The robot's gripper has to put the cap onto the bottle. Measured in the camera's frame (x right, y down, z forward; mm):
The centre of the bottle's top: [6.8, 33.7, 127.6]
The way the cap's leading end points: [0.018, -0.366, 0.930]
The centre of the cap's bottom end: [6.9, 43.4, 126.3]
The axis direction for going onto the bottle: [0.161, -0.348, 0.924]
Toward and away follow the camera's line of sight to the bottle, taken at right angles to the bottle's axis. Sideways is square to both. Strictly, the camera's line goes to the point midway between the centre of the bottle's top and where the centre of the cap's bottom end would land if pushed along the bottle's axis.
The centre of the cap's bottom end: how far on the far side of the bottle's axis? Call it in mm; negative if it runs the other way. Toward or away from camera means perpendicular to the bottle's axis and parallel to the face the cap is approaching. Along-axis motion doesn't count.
8.5

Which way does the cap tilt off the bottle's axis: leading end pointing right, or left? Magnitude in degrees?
Left, 8°

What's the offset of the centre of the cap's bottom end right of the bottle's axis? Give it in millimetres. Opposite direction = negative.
1.9
